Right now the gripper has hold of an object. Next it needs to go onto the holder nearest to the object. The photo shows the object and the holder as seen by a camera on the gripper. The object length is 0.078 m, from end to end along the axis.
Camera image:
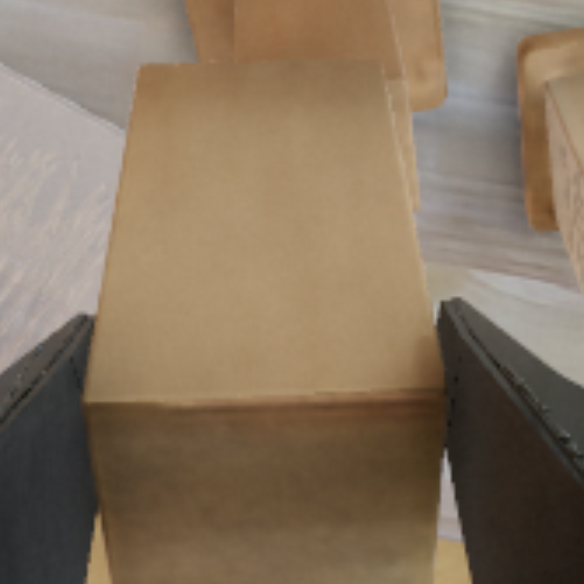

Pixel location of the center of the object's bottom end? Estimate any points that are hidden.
(263, 162)
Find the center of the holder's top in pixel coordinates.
(330, 159)
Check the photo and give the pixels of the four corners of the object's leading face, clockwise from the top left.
(136, 63), (383, 55), (377, 249), (156, 257)
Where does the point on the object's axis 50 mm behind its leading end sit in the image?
(268, 358)
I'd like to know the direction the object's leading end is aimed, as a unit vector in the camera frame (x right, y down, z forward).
[-0.05, -0.52, 0.85]
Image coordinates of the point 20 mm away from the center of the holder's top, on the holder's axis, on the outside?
(337, 227)
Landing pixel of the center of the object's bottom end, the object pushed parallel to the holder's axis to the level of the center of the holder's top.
(263, 151)
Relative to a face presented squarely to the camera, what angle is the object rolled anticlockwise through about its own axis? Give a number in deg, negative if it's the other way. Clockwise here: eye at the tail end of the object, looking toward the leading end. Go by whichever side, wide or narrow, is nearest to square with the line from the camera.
1
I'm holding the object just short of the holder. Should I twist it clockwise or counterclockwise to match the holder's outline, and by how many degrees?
Counterclockwise, 8 degrees.
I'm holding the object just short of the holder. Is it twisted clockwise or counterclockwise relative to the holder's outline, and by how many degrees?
Clockwise, 8 degrees.
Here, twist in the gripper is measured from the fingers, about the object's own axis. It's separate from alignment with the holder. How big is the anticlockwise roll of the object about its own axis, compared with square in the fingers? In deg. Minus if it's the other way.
-1
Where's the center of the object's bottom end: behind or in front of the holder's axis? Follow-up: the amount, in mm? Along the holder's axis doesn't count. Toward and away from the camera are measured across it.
In front, 3 mm
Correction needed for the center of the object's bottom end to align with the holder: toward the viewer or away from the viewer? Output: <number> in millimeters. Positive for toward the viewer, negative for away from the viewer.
-3
